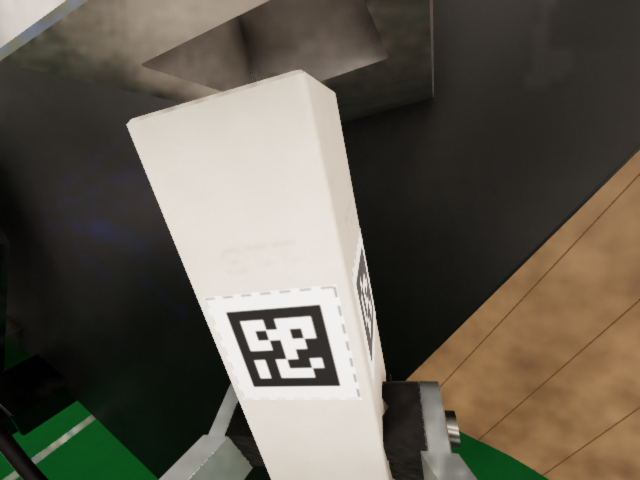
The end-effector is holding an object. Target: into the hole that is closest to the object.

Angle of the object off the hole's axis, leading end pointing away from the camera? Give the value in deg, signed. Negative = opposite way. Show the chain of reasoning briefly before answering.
Leading end at (247, 102)
50 mm back along its center line: (305, 313)
If it were straight, that would be at (298, 329)
The difference has a component of 12.5 px farther from the camera
At about 1.85 px/mm, that's 12.5 / 1.85 = 6.8 mm
Its tail end leans asin(6.8 / 50) = 8° that way, so its leading end points closer to the camera
Answer: -8
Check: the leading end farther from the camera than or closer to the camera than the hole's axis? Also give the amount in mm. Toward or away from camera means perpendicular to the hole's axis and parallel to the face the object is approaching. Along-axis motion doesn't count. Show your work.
Leading end at (247, 102), hole at (284, 60)
Gap along the axis ≈ 3.9 mm
Pushed straight in, it lands at (242, 81)
Its miss has a component of 13.5 px farther from the camera
Scale that way ≈ 2.13 px/mm
Offset = 13.5 / 2.13 = 6.3 mm
Answer: 6.3 mm farther
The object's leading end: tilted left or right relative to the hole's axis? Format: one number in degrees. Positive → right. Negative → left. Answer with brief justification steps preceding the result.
Leading end at (247, 102)
50 mm back along its center line: (305, 313)
If it were straight, that would be at (298, 329)
The difference has a component of 8.3 px right
At about 4.14 px/mm, that's 8.3 / 4.14 = 2.0 mm
Its tail end leans asin(2.0 / 50) = 2° that way, so its leading end points left
Answer: -2
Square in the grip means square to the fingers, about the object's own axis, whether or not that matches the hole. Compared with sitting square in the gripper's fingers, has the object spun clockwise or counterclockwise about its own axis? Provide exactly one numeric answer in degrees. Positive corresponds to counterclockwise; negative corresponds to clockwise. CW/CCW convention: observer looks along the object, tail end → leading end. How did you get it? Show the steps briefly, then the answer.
Across its leading end, its midline runs from (181, 121) to (323, 81)
Square in the fingers, that would run from (182, 121) to (323, 81)
So it's rolled about 1° clockwise
Answer: -1
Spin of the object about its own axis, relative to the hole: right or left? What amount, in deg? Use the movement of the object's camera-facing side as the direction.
9° right
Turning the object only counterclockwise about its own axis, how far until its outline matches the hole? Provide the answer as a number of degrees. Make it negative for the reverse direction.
9
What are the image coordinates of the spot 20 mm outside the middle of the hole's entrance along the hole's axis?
(306, 174)
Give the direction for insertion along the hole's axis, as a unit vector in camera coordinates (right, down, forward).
[-0.19, -0.96, -0.19]
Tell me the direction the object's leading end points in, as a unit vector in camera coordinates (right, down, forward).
[-0.21, -0.92, -0.33]
